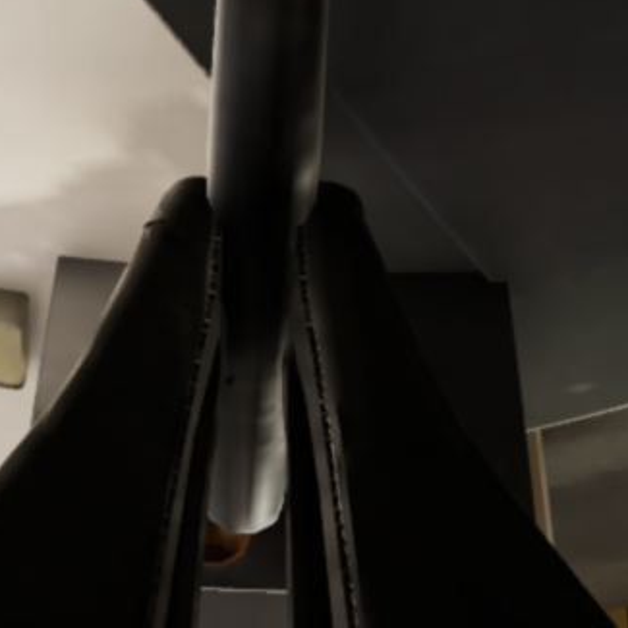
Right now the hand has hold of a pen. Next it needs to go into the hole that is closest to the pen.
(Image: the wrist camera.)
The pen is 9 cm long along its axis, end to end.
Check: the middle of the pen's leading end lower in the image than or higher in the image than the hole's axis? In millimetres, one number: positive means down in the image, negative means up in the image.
5.3
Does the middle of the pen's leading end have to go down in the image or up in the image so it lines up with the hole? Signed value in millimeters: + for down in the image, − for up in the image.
-5.3
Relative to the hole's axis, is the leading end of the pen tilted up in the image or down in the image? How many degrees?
11° down
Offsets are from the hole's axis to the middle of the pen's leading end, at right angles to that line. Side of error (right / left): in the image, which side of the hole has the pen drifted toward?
Right
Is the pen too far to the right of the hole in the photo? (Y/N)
Y
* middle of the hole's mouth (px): (210, 531)
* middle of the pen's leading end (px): (242, 501)
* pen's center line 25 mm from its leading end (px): (249, 396)
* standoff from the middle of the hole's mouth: 35.4 mm
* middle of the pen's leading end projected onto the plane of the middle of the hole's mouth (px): (235, 564)
